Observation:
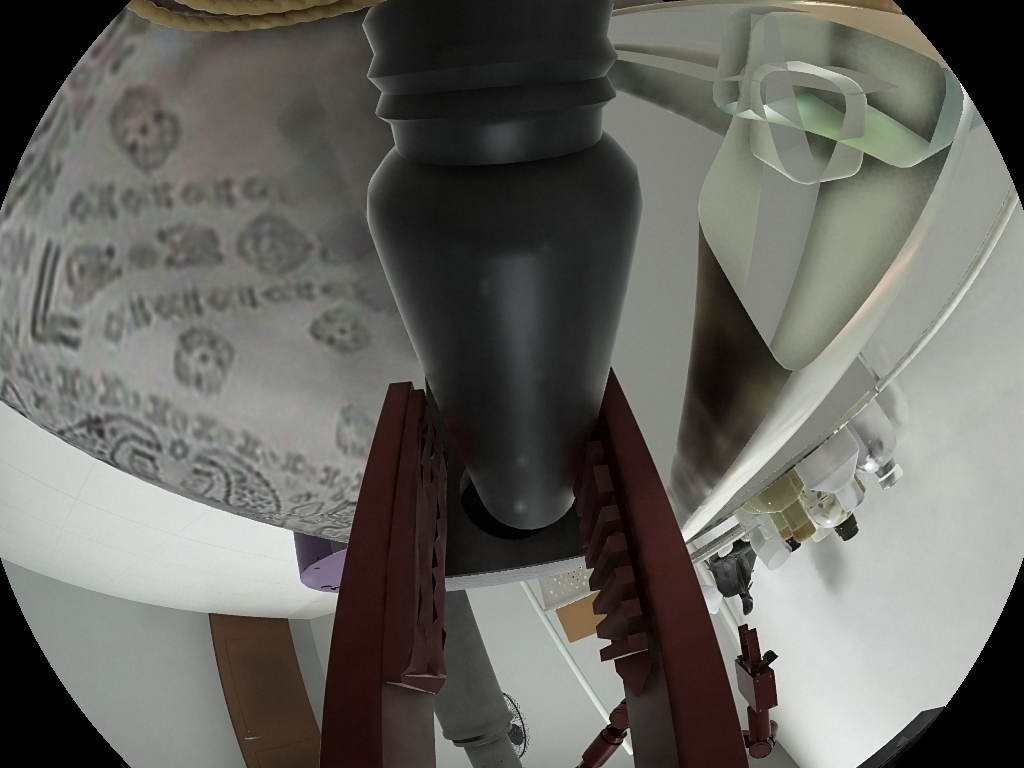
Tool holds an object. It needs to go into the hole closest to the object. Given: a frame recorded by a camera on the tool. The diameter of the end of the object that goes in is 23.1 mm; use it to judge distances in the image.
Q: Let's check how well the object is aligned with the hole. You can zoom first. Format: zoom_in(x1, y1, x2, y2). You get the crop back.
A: zoom_in(320, 90, 850, 620)
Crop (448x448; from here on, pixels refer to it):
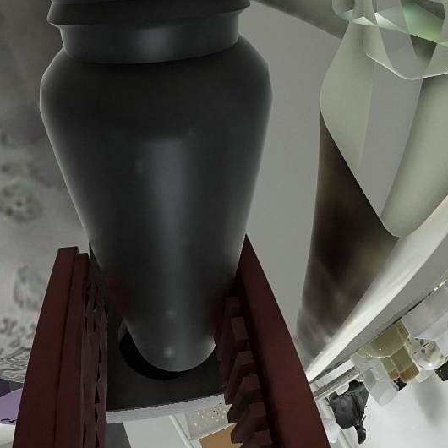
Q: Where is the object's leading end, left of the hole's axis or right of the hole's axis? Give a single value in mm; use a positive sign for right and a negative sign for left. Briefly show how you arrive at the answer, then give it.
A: Leading end at (176, 332), hole at (161, 338)
Gap along the axis ≈ 4.5 mm
Pushed straight in, it lands at (173, 338)
Its miss has a component of 11.3 px right
Scale that way ≈ 3.46 px/mm
Offset = 11.3 / 3.46 = 3.3 mm
Answer: 3.3
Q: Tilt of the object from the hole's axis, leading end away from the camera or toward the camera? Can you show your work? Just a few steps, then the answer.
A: Leading end at (176, 332)
50 mm back along its center line: (167, 210)
If it were straight, that would be at (231, 194)
The difference has a component of 29.9 px toward the camera
At about 4.4 px/mm, that's 29.9 / 4.4 = 6.8 mm
Its back end leans asin(6.8 / 50) = 8° that way, so its leading end points away from the camera
Answer: away
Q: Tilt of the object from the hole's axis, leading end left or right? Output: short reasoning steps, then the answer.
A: Leading end at (176, 332)
50 mm back along its center line: (167, 210)
If it were straight, that would be at (231, 194)
The difference has a component of 54.4 px left
At about 6.83 px/mm, that's 54.4 / 6.83 = 8.0 mm
Its back end leans asin(8.0 / 50) = 9° that way, so its leading end points right
Answer: right
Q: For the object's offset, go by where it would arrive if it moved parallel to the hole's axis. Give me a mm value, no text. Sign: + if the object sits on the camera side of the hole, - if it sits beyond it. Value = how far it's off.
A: -1.4
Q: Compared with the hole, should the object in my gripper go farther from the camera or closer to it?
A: It should go closer to the camera.
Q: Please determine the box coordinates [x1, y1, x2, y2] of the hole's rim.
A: [118, 301, 203, 379]
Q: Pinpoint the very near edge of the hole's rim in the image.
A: (145, 376)
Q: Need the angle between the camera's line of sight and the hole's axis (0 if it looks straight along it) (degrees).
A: 24°
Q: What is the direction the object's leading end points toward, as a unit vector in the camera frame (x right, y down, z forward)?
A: [0.06, 0.57, 0.82]
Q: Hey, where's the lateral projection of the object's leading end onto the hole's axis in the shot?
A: (163, 332)
